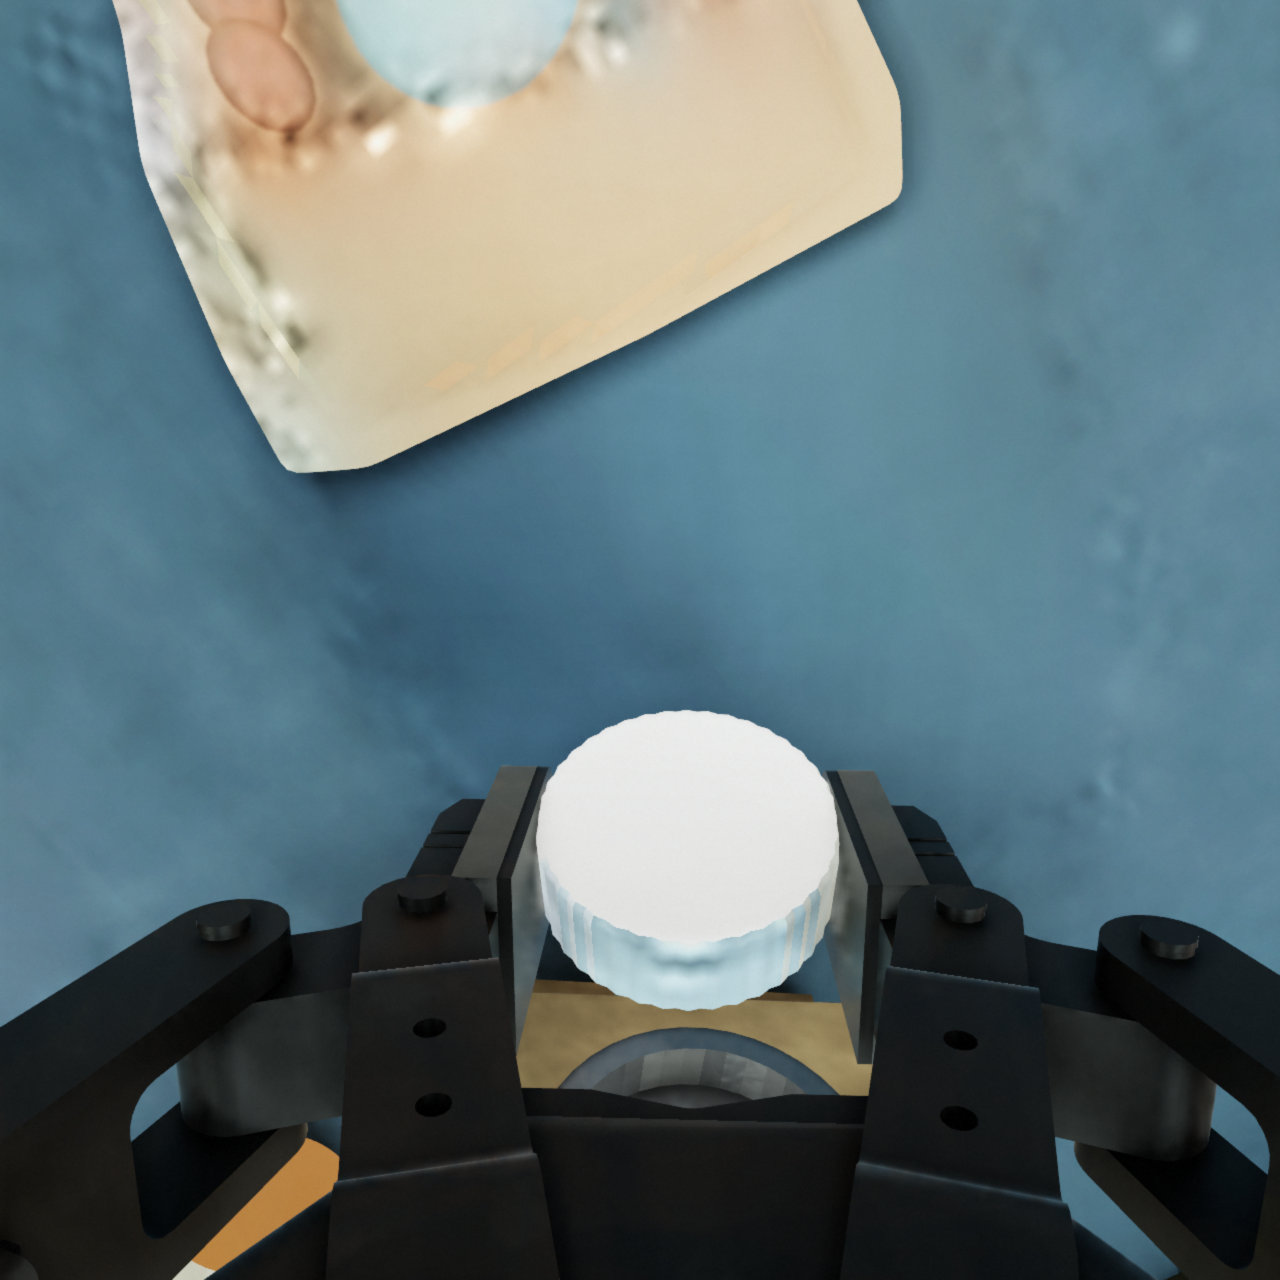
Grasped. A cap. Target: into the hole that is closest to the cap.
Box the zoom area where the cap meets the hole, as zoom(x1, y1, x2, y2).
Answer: zoom(310, 580, 1010, 1280)
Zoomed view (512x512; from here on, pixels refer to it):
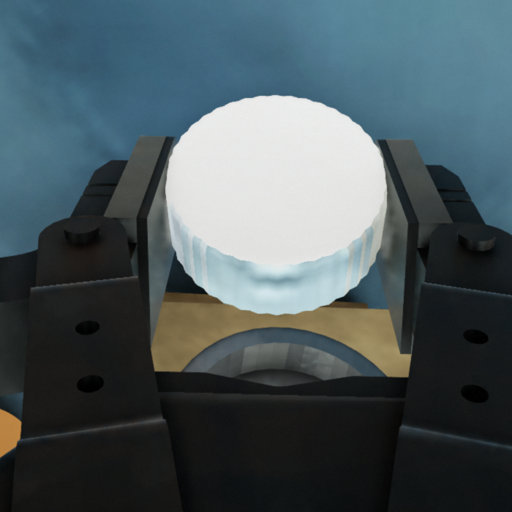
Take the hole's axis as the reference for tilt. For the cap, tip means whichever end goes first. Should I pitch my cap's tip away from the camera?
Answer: No.
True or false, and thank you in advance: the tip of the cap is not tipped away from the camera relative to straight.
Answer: False
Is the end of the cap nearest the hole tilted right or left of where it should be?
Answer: right
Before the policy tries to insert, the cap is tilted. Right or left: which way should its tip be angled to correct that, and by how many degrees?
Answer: Left, 5 degrees
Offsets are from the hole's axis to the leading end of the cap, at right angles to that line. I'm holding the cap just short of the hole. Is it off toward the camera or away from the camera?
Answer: It's off away from the camera.
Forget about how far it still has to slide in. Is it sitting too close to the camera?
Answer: No
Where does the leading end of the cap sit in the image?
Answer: (275, 220)
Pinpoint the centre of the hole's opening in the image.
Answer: (292, 433)
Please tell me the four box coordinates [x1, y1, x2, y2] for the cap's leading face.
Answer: [170, 141, 381, 316]
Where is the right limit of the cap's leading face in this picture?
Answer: (382, 237)
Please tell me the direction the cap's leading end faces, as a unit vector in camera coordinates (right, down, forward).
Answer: [0.02, 0.75, 0.66]
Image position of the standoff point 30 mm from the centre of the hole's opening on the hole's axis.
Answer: (315, 327)
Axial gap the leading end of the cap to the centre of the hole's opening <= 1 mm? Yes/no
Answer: No
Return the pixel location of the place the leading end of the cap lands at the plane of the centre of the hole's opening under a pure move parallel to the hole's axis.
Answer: (251, 363)
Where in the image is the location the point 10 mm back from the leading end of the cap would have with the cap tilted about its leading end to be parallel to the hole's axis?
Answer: (282, 178)
